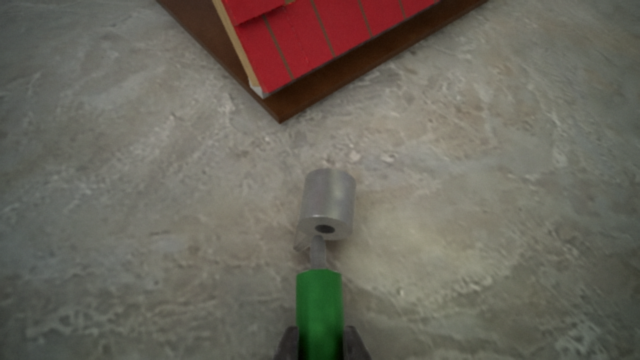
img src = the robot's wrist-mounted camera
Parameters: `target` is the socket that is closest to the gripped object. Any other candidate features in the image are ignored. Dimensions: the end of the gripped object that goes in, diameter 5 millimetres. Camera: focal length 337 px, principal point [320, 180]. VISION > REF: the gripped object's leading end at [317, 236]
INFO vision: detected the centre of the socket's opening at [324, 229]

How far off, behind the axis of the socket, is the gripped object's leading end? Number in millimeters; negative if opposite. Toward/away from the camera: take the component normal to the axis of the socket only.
0

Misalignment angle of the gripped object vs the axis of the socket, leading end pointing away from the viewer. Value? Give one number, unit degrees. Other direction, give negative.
1

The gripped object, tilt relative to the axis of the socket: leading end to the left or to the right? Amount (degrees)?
left, 8°

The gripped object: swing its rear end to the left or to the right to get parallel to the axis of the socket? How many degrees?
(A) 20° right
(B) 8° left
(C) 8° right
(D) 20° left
B

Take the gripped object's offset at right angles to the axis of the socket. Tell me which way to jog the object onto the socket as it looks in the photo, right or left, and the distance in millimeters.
Right, 2 millimeters

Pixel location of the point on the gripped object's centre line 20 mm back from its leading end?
[319, 297]

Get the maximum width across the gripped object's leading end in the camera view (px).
12 px

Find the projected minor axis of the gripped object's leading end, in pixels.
5 px

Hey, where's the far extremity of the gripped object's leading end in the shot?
[317, 238]

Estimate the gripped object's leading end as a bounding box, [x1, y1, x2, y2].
[311, 233, 323, 238]

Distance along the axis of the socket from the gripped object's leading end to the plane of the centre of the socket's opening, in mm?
3 mm

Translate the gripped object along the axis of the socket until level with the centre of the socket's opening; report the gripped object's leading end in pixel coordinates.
[318, 228]

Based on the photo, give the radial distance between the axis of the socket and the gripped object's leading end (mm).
2 mm
